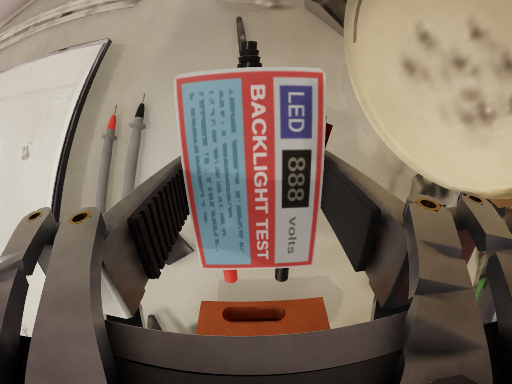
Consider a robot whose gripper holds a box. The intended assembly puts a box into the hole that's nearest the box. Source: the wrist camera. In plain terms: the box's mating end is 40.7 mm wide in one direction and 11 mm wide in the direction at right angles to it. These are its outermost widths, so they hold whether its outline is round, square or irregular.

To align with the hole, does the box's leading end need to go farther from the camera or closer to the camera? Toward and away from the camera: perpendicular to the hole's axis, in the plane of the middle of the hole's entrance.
closer

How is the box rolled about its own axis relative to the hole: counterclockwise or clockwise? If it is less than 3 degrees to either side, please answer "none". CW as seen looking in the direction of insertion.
none

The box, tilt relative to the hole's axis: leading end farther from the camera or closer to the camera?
closer

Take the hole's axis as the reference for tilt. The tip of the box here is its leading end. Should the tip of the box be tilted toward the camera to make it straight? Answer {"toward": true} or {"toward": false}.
{"toward": false}

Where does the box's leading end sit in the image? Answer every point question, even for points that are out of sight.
[256, 278]

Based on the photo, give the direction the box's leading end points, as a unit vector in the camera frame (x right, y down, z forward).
[0.03, 0.92, 0.39]

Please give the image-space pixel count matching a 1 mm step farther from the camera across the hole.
1.3

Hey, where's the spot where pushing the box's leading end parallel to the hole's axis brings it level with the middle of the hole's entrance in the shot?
[257, 303]
